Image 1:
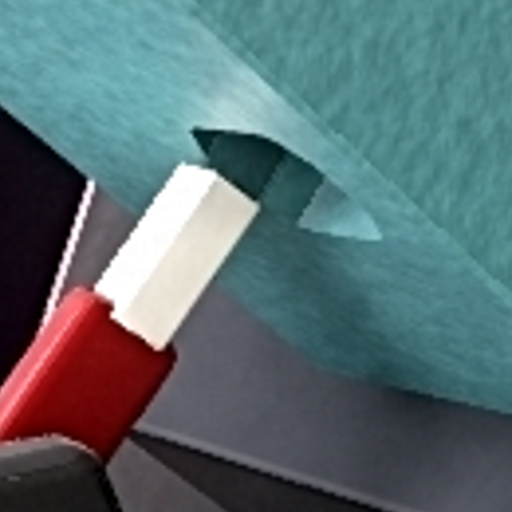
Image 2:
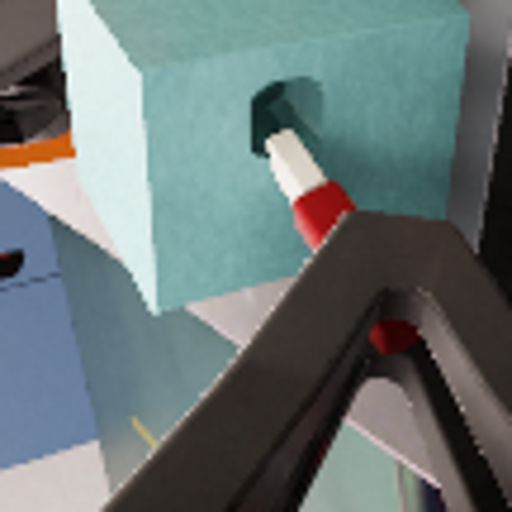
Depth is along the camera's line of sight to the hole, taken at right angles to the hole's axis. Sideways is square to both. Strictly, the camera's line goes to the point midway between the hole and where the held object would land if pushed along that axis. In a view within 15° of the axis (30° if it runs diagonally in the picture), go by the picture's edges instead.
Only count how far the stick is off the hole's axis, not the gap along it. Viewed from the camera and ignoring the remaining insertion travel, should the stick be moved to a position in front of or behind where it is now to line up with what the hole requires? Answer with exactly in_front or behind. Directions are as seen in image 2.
in_front
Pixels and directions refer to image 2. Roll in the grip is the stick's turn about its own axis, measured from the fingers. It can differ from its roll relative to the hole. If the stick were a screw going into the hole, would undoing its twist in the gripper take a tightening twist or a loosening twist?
It would take a tightening twist of 14 degrees.
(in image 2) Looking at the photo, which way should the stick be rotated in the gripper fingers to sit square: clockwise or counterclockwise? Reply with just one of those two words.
clockwise
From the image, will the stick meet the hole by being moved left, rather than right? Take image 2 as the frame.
No
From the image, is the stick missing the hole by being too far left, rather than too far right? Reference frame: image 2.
Yes
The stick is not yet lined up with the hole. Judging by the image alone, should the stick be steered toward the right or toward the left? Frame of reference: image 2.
Toward the right
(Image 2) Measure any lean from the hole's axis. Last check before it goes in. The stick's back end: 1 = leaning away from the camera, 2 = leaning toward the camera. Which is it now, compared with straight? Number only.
1
